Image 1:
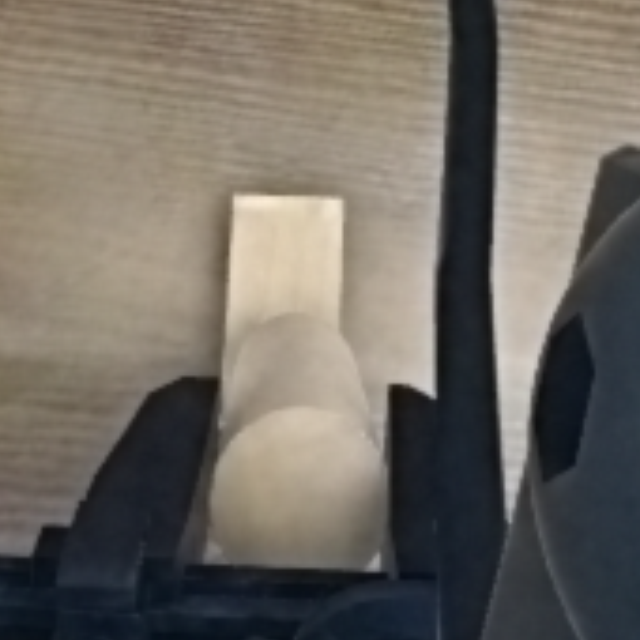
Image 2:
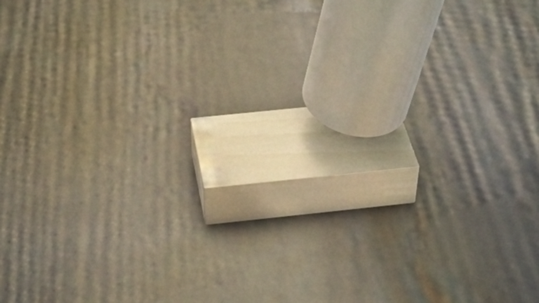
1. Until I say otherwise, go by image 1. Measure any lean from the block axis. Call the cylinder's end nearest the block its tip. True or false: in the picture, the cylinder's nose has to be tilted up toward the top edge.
False
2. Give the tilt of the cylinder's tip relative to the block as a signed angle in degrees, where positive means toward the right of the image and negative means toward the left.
+4.3°
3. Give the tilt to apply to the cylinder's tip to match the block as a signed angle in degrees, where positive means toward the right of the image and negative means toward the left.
-4.3°
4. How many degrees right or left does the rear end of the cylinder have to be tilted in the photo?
4.3° right.
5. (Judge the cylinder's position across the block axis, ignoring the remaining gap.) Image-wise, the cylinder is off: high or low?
Low
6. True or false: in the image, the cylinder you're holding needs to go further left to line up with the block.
True
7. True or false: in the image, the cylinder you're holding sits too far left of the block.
False
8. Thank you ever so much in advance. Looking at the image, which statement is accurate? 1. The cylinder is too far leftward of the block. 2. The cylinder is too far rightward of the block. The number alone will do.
2
